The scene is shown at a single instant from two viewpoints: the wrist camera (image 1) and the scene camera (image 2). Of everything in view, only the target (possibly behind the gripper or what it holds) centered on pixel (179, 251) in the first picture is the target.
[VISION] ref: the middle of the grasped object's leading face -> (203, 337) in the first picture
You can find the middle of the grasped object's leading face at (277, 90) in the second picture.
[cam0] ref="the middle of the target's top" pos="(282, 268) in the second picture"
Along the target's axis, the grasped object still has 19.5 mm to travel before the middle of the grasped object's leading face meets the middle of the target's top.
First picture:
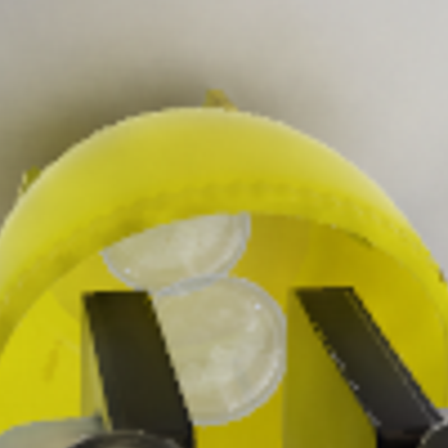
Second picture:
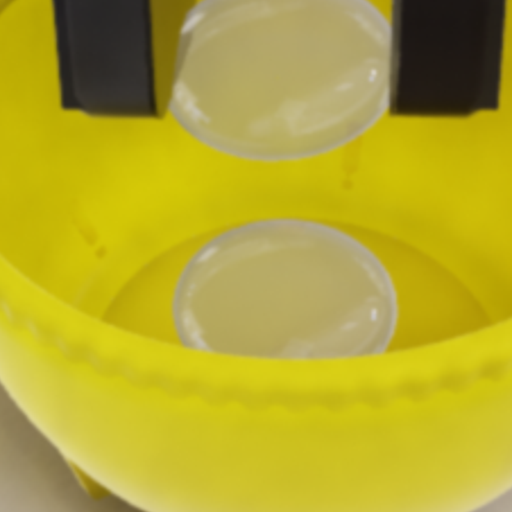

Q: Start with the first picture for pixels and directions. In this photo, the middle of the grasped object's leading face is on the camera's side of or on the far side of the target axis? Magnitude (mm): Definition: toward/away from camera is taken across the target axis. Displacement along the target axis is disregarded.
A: 1.6 mm to the camera's side
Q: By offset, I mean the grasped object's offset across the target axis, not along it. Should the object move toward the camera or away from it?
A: away
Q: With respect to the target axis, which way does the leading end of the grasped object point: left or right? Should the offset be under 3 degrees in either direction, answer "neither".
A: neither
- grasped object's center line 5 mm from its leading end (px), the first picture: (211, 364)
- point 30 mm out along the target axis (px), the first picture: (222, 408)
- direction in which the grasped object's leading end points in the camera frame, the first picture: [-0.06, -0.51, 0.86]
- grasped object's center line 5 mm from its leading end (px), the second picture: (276, 41)
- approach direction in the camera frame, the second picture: [0.17, 0.69, 0.70]
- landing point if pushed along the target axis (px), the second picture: (280, 254)
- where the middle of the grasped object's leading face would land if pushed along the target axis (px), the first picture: (177, 241)
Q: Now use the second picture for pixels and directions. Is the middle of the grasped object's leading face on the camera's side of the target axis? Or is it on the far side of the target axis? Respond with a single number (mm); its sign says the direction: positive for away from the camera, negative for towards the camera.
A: 1.6
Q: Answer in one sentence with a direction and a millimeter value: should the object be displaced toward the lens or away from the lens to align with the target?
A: It should be displaced 1.6 mm toward the lens.
